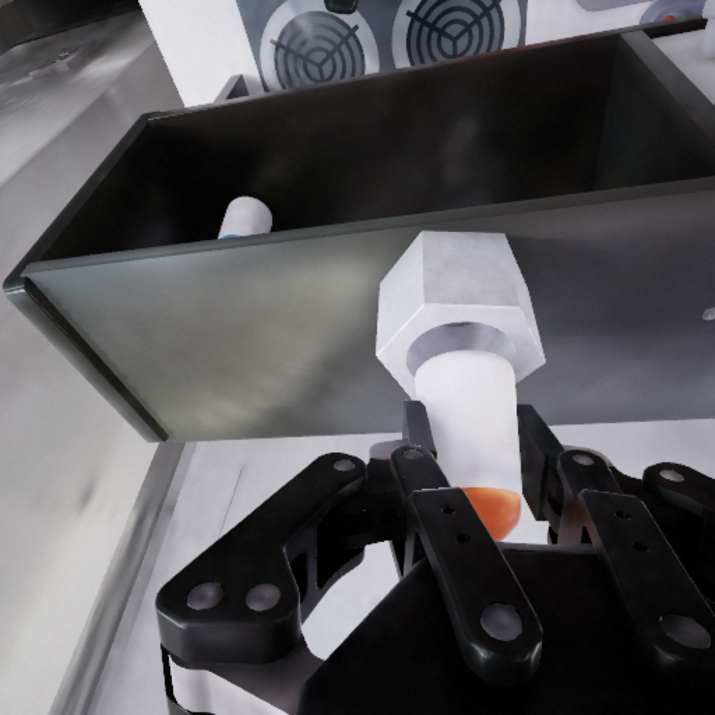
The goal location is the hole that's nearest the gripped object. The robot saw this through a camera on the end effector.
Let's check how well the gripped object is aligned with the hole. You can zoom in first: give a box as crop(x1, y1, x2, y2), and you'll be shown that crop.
crop(310, 250, 570, 510)
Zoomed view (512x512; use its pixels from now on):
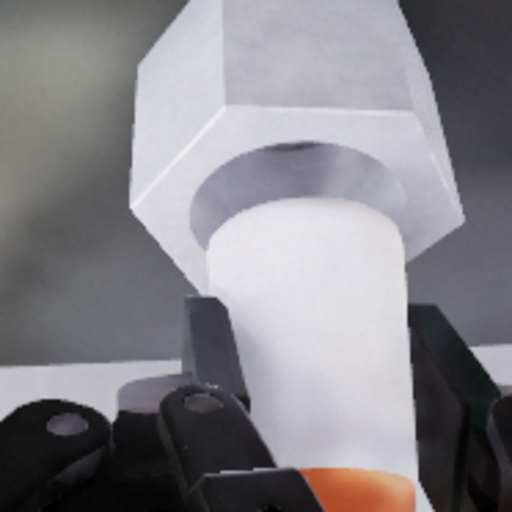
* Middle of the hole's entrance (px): [295, 216]
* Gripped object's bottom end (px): [301, 235]
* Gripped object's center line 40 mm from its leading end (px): [319, 453]
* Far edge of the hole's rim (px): [301, 279]
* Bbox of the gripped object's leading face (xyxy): [210, 192, 395, 272]
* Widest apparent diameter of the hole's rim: 217 px
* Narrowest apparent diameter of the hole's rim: 138 px
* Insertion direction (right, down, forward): [0.07, -0.76, 0.65]
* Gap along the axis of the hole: 4 mm
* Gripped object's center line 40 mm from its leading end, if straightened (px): [320, 432]
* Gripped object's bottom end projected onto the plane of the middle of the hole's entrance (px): [299, 217]
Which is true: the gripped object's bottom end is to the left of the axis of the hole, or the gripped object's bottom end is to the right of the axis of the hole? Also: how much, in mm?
Right, 1 mm
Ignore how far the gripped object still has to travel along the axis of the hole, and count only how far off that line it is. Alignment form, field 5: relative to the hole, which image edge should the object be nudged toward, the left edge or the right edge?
Left edge
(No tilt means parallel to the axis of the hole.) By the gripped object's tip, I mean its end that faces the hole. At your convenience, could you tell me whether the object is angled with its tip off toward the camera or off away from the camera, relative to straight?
Toward
